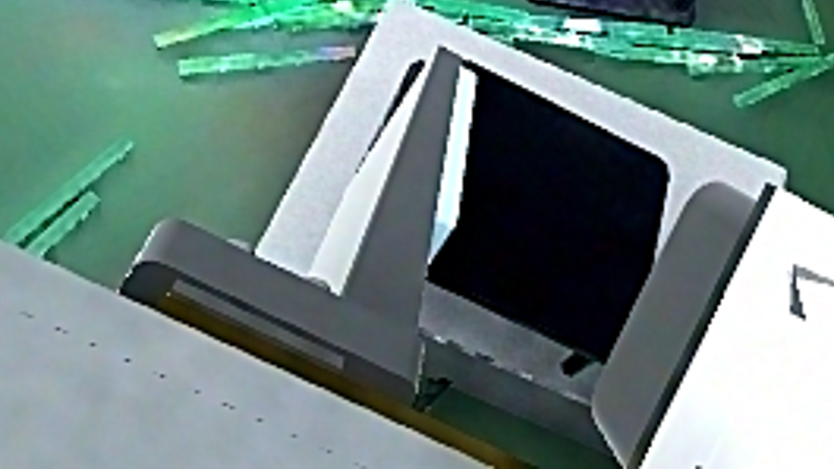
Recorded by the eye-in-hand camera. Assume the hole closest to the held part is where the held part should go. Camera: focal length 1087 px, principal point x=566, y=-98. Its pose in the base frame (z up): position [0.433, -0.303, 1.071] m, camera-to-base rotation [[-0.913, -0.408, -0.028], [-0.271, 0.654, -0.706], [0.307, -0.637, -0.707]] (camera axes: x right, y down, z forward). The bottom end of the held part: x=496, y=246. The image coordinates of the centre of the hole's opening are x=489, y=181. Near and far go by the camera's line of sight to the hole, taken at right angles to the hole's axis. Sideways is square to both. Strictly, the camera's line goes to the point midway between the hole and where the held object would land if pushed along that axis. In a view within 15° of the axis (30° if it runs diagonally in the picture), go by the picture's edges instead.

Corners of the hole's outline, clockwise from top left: x=414, y=55, x=624, y=148, x=574, y=324, x=333, y=219
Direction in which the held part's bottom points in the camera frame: [-0.44, 0.62, 0.65]
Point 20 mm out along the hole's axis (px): x=518, y=129
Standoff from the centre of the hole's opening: 0.8 cm
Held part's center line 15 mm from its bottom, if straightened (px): x=520, y=208
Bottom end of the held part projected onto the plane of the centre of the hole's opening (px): x=484, y=265
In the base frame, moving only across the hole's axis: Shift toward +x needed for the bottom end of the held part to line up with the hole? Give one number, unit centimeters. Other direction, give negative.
0.5
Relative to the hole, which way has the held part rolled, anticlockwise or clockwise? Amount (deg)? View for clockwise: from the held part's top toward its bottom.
Anticlockwise, 1 degree
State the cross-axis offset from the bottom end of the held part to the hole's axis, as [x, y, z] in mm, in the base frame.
[4.7, -15.7, 0.0]
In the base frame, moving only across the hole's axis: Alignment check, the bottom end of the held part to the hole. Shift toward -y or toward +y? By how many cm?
-y, 1.6 cm
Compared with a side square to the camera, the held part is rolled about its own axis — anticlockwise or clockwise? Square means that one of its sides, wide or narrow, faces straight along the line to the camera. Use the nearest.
Anticlockwise
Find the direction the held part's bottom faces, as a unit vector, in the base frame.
[0.13, 0.07, -0.99]
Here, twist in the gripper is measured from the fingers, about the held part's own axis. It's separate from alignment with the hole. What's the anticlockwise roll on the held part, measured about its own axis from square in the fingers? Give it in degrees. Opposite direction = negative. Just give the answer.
-1
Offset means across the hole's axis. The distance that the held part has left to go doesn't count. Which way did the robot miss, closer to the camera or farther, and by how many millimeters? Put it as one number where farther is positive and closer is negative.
-15 mm
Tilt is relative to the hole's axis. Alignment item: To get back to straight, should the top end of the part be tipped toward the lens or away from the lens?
The top end should be tipped 5° toward the lens.
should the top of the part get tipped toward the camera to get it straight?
yes
